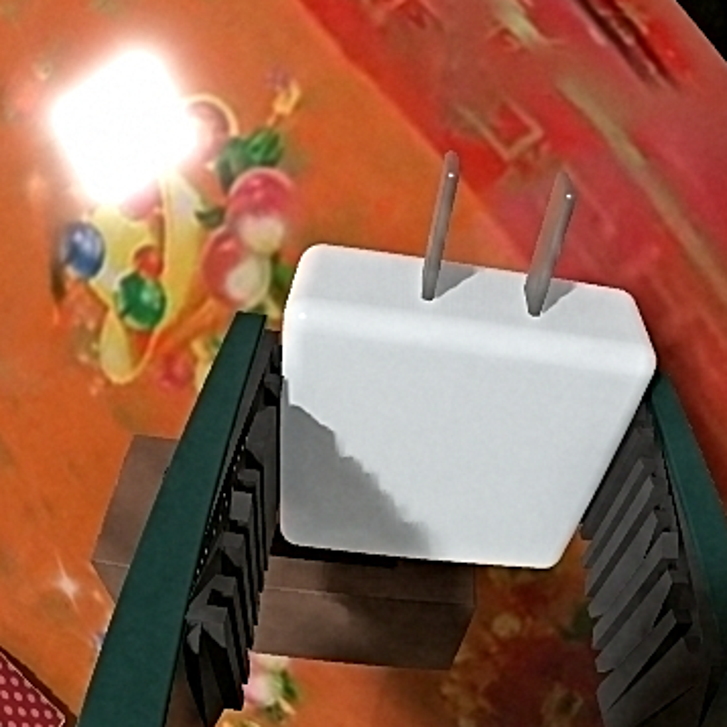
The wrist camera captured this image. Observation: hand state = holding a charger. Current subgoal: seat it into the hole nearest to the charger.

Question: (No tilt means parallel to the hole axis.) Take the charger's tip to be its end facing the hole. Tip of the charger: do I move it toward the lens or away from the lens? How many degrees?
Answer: Away from the lens, 5°
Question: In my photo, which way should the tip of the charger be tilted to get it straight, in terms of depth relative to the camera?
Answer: Away from the camera
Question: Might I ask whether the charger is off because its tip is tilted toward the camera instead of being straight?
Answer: Yes
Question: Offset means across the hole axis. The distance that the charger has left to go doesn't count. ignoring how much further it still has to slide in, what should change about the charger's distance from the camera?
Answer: make it farther
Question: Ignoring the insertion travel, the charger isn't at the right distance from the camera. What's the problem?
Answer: It's too close to the camera.
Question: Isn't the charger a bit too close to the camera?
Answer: Yes
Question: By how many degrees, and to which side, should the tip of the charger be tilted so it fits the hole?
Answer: 2° to the right
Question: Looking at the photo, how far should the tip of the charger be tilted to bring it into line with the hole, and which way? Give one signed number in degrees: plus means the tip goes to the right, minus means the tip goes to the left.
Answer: 2°
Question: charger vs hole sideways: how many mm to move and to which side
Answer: 24.1 mm, left
